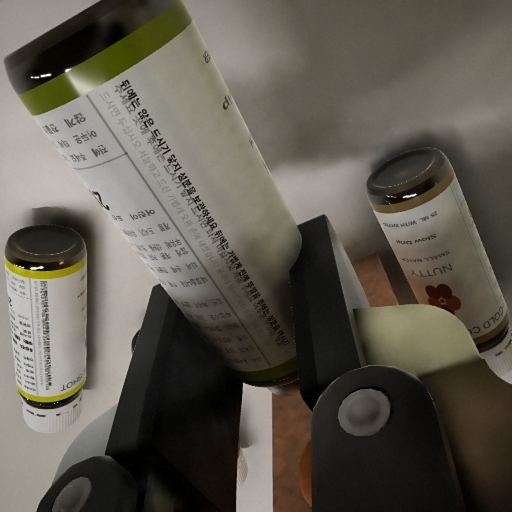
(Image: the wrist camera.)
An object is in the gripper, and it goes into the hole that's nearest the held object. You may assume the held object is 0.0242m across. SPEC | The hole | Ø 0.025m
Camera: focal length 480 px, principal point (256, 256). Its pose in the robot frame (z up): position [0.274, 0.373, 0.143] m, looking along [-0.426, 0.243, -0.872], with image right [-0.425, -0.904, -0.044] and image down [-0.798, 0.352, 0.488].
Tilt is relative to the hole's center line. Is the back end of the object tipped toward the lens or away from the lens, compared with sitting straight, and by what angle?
Toward the lens, 7°

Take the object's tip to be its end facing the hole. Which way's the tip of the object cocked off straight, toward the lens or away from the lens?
Away

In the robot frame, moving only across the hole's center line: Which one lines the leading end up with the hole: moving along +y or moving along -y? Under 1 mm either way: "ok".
-y

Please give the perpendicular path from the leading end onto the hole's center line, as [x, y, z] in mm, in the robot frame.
[0.0, -2.6, 7.2]

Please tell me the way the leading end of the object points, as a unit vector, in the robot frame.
[-0.99, 0.00, -0.12]

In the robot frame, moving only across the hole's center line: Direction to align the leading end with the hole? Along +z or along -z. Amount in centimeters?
+z, 0.7 cm

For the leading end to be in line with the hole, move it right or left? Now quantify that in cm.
0.0 cm

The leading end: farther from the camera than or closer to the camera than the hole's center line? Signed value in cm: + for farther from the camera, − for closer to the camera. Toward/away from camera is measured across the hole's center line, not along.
0.8

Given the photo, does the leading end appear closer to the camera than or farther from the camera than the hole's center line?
farther

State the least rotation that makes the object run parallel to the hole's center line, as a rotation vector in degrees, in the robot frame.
[0, 7, 0]
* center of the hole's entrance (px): (354, 461)
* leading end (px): (297, 361)
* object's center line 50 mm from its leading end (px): (165, 150)
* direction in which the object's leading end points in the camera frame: [0.43, 0.73, 0.53]
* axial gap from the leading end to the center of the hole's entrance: 2.3 cm
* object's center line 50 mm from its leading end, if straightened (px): (173, 136)
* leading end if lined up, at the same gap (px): (311, 383)
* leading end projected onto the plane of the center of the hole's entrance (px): (338, 436)
